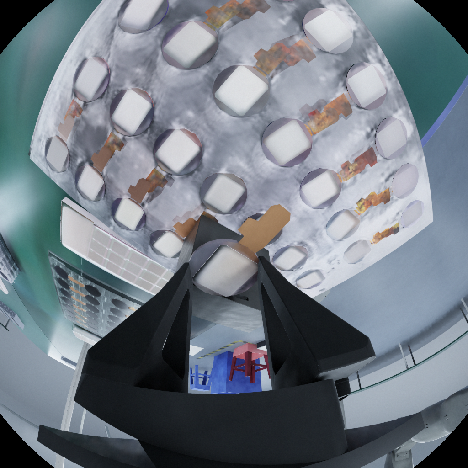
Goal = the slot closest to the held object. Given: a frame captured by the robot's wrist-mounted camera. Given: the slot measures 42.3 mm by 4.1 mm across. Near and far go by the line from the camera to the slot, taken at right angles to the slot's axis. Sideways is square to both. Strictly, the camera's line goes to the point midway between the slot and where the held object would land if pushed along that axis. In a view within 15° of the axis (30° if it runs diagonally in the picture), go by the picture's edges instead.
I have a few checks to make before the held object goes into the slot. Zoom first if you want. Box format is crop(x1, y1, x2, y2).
crop(90, 110, 320, 340)
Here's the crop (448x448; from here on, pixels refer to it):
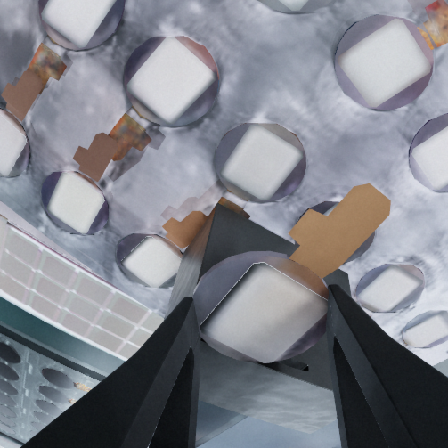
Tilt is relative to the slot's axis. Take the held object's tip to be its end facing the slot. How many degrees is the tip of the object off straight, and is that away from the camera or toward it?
7°, toward the camera
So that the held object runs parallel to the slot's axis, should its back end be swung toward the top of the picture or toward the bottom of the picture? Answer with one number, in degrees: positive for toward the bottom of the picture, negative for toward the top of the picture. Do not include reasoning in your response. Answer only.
3
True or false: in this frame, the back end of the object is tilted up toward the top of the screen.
True
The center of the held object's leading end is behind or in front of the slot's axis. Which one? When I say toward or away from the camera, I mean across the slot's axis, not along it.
in front
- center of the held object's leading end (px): (225, 353)
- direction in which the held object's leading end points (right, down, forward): [-0.58, 0.70, 0.41]
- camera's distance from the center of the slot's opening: 14.8 cm
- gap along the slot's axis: 6.7 mm
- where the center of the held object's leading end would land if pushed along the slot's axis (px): (216, 362)
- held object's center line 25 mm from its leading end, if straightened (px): (267, 312)
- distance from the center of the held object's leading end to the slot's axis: 21.4 mm
